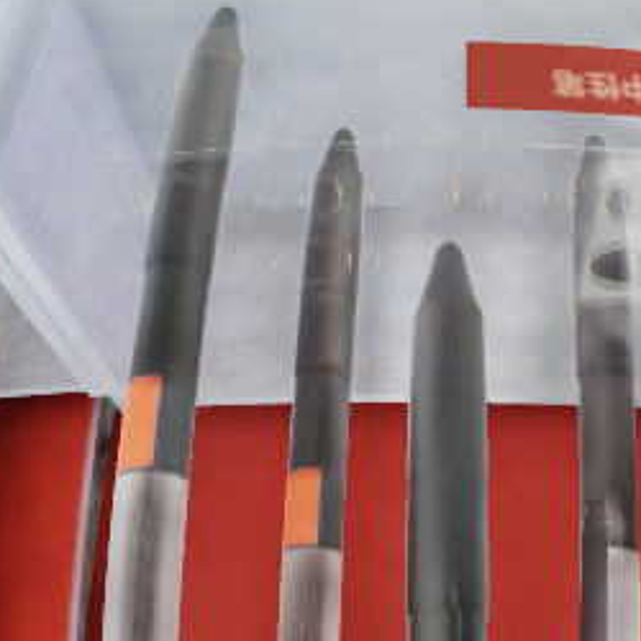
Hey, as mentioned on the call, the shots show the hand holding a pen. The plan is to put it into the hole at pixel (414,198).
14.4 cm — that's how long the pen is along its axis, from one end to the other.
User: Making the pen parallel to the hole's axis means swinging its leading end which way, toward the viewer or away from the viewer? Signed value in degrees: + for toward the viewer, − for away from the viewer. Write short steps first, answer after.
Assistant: Leading end at [448, 246]
50 mm back along its center line: [446, 556]
If it were straight, that would be at [446, 559]
The difference has a component of 2.8 px toward the viewer
At about 2.33 px/mm, that's 2.8 / 2.33 = 1.2 mm
Its rear end leans asin(1.2 / 50) = 1° that way, so its leading end points away from the viewer
Answer: 1
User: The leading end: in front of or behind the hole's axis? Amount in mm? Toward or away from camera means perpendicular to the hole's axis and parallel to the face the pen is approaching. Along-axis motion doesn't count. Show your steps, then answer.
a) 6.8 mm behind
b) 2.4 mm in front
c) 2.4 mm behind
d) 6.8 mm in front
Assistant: Leading end at [448, 246], hole at [414, 198]
Gap along the axis ≈ 3.9 mm
Pushed straight in, it lands at [449, 226]
Its miss has a component of 27.8 px away from the viewer
Scale that way ≈ 4.06 px/mm
Offset = 27.8 / 4.06 = 6.8 mm
Answer: a
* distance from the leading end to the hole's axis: 8.7 mm
